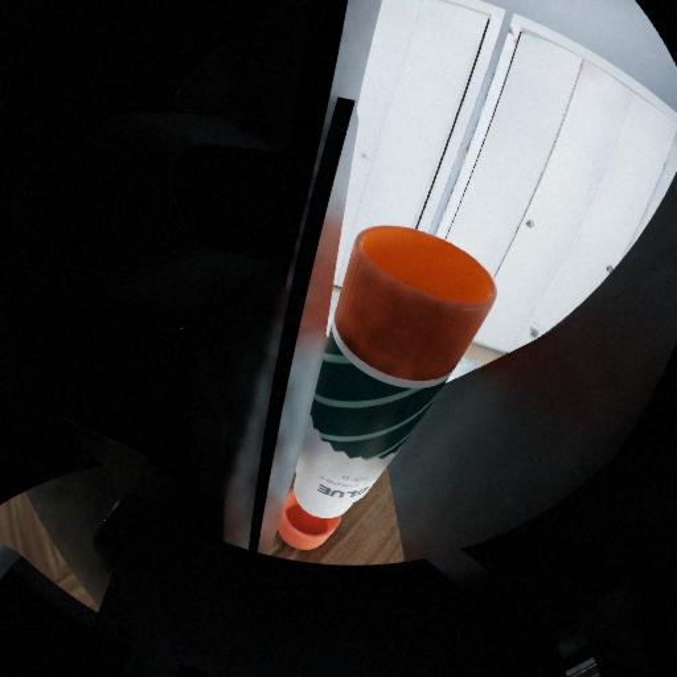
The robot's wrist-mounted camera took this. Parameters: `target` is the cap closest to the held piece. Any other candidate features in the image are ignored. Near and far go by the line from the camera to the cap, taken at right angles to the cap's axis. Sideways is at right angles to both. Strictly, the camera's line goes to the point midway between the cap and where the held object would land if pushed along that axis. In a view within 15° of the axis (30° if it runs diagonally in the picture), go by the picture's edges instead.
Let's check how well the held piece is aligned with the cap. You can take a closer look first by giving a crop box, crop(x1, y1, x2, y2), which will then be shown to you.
crop(190, 330, 440, 580)
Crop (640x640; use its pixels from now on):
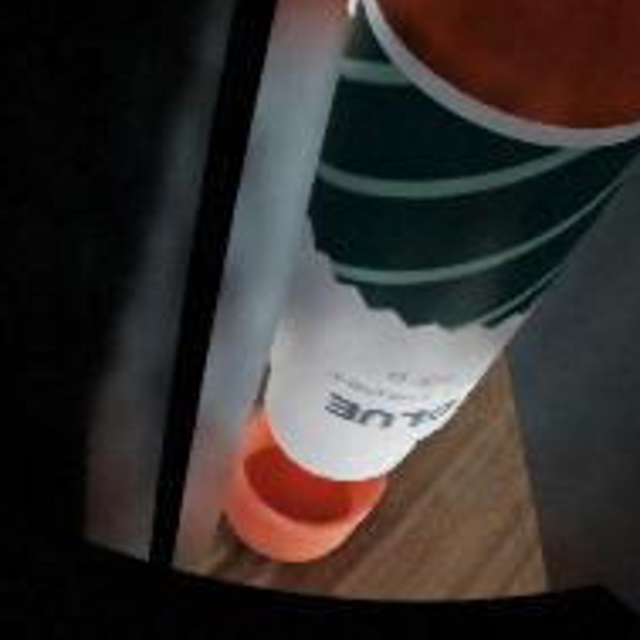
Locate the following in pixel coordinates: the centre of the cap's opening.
(312, 458)
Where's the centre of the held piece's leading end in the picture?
(343, 406)
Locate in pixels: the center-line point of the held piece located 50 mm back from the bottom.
(432, 226)
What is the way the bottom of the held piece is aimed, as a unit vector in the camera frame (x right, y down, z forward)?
[-0.21, 0.73, 0.65]
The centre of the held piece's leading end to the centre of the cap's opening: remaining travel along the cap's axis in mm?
24 mm
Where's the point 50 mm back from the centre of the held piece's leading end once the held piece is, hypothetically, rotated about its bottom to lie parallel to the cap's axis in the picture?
(446, 212)
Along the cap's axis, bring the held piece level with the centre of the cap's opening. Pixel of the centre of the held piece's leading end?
(314, 459)
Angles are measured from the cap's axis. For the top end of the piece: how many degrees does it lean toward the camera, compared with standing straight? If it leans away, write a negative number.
+3°
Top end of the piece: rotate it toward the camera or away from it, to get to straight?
Away
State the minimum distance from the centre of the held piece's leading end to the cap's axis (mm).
0 mm
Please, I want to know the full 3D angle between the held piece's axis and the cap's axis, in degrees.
3°
